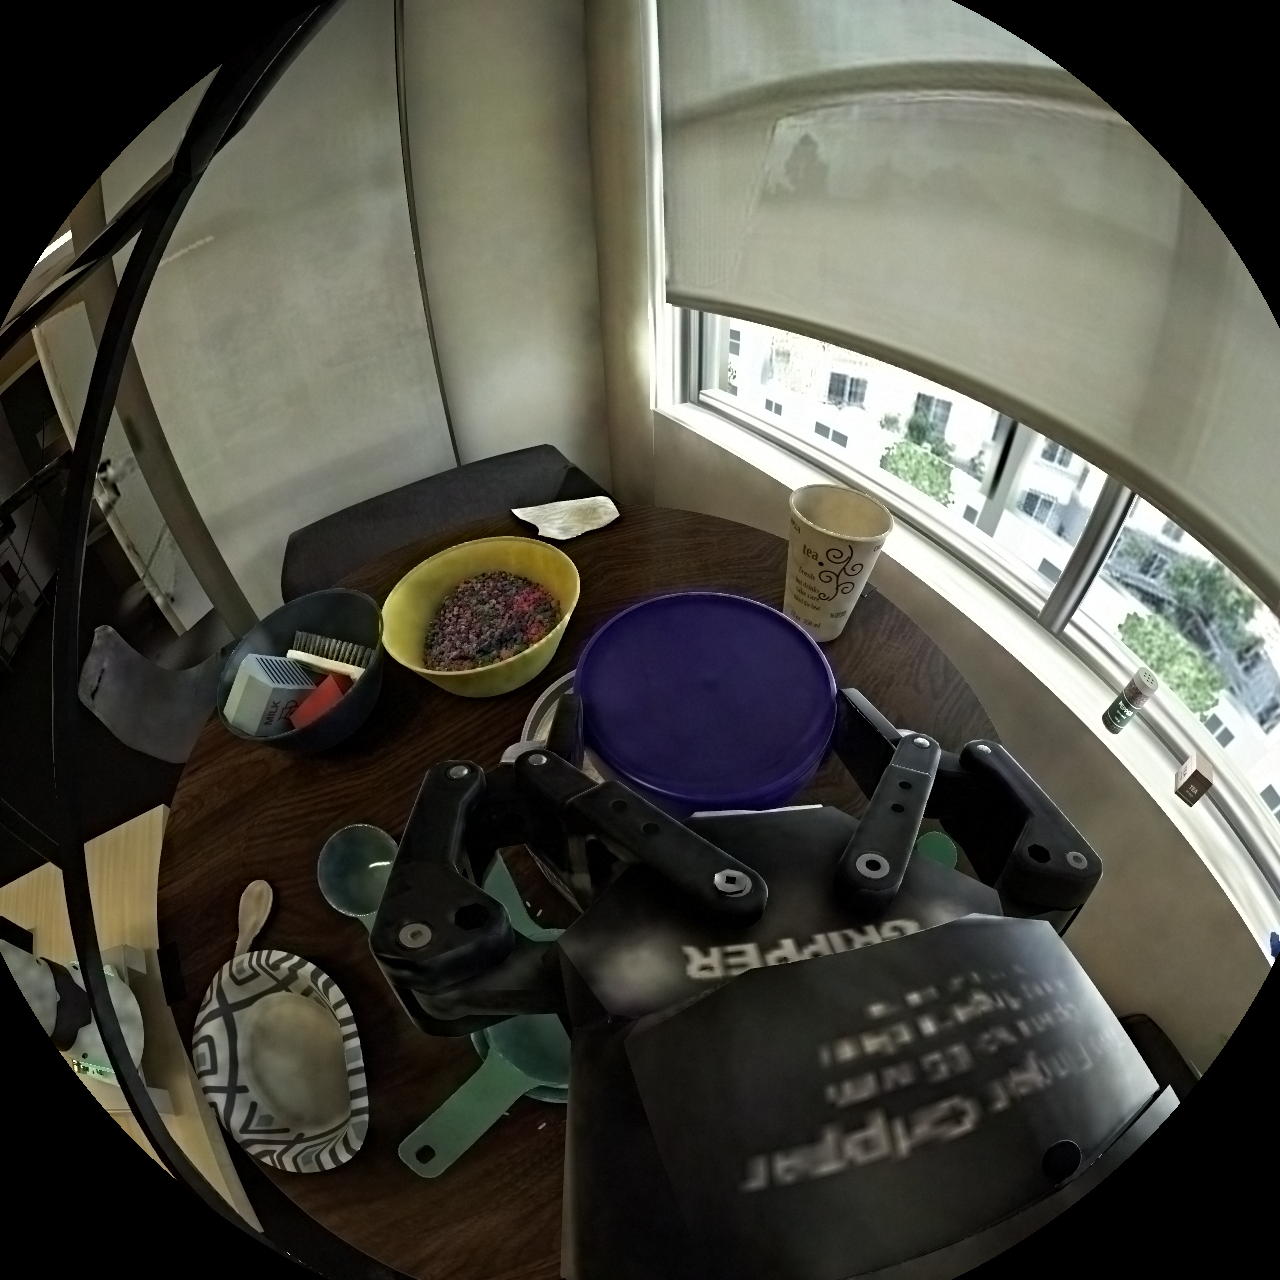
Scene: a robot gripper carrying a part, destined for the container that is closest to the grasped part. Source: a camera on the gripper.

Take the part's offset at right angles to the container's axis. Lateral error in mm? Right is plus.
27.9 mm
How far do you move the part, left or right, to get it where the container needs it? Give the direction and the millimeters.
27.9 mm left
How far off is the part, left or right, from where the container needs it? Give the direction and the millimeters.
27.9 mm right
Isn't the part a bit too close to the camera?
No
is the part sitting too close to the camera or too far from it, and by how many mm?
too far from the camera, 5.7 mm
